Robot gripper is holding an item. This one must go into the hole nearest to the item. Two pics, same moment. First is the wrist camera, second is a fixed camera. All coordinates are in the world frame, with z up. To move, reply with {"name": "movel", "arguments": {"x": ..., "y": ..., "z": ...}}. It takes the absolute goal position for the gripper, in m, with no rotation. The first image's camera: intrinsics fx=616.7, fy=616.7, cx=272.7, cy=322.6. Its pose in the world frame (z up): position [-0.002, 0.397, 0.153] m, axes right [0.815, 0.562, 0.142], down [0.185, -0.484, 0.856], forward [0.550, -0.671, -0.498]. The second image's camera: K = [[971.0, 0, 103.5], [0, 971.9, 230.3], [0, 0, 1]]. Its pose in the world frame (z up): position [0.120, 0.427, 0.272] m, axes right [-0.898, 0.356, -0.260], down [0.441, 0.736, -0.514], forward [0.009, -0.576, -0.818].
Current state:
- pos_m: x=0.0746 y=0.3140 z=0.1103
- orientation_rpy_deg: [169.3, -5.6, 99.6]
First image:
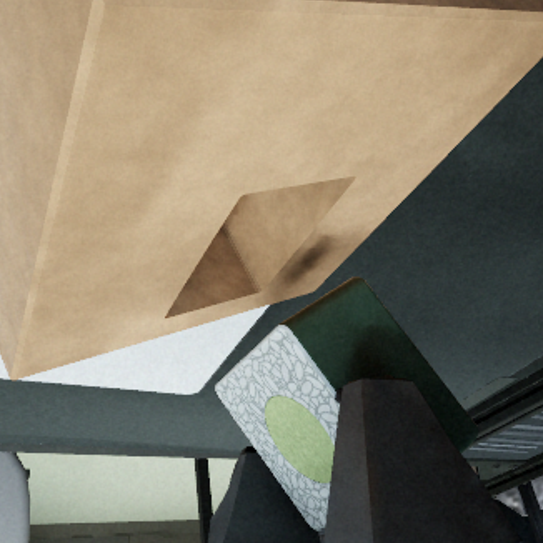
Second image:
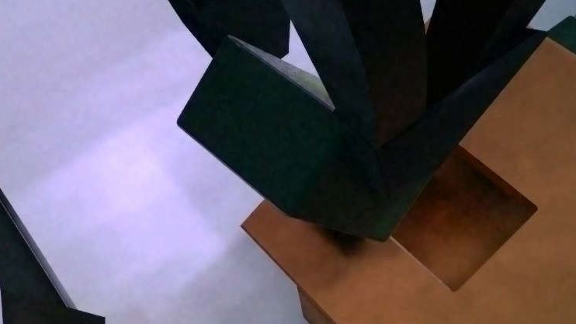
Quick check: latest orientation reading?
[169.3, -5.6, 99.6]
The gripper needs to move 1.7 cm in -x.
{"name": "movel", "arguments": {"x": 0.0576, "y": 0.3140, "z": 0.1103}}
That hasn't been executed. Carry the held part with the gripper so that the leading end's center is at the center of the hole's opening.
{"name": "movel", "arguments": {"x": 0.0634, "y": 0.3236, "z": 0.1007}}
